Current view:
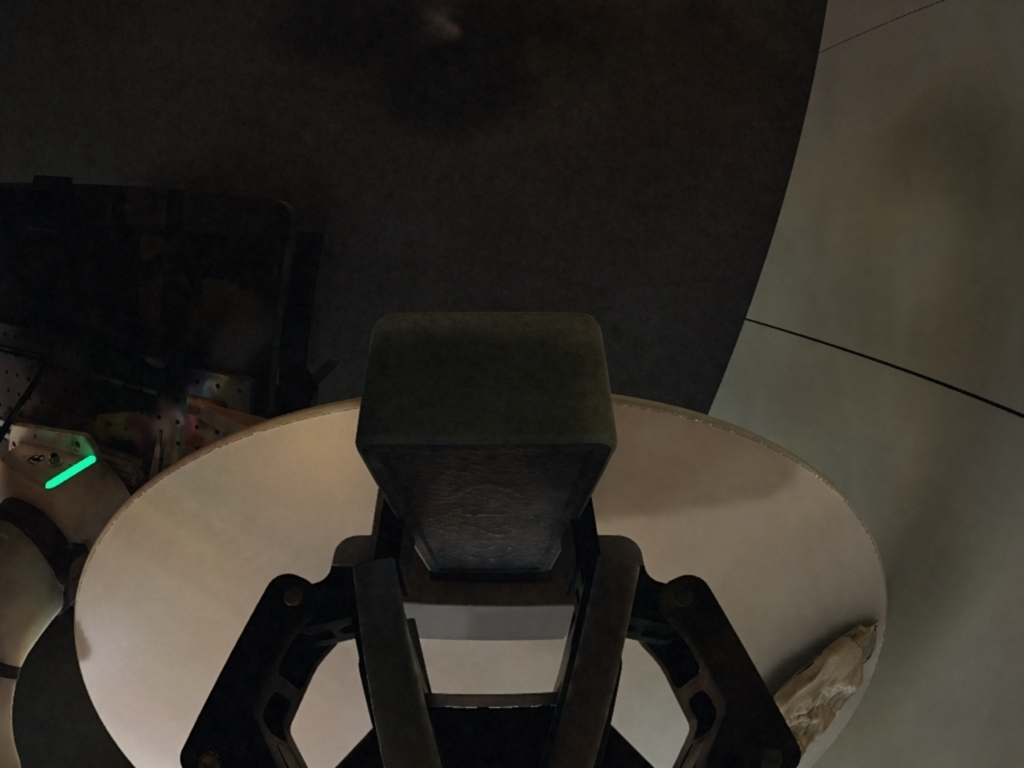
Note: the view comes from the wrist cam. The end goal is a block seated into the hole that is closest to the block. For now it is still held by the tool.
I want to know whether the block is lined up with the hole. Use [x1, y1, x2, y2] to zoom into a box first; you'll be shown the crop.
[160, 120, 730, 690]
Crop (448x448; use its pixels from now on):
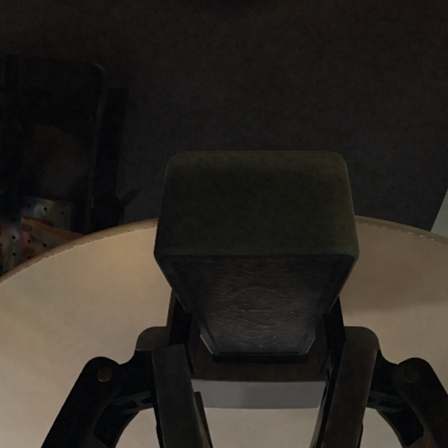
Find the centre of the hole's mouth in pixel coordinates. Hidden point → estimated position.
(258, 336)
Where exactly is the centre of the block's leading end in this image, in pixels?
(258, 328)
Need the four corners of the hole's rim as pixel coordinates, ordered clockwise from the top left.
(212, 309), (302, 312), (308, 363), (209, 361)
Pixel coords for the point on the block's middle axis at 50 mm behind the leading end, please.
(258, 299)
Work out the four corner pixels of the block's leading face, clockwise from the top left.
(216, 301), (300, 301), (303, 355), (215, 356)
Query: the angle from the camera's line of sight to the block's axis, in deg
14 degrees
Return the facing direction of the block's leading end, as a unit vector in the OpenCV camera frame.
[-0.04, 0.53, 0.84]
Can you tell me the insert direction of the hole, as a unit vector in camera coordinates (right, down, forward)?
[-0.11, 0.76, 0.64]
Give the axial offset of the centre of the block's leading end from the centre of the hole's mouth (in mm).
8.2 mm
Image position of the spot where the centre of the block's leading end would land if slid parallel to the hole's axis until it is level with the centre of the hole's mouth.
(257, 336)
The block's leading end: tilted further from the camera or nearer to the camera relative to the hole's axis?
Further
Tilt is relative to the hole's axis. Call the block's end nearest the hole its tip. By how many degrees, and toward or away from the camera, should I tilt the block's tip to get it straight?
18 degrees, toward the camera.
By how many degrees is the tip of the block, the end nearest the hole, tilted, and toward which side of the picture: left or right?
2° to the right
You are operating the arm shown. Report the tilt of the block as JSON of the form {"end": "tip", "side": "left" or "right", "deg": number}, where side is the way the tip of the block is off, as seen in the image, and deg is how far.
{"end": "tip", "side": "right", "deg": 2}
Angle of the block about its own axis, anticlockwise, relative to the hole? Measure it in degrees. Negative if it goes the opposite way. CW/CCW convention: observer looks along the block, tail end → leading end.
0
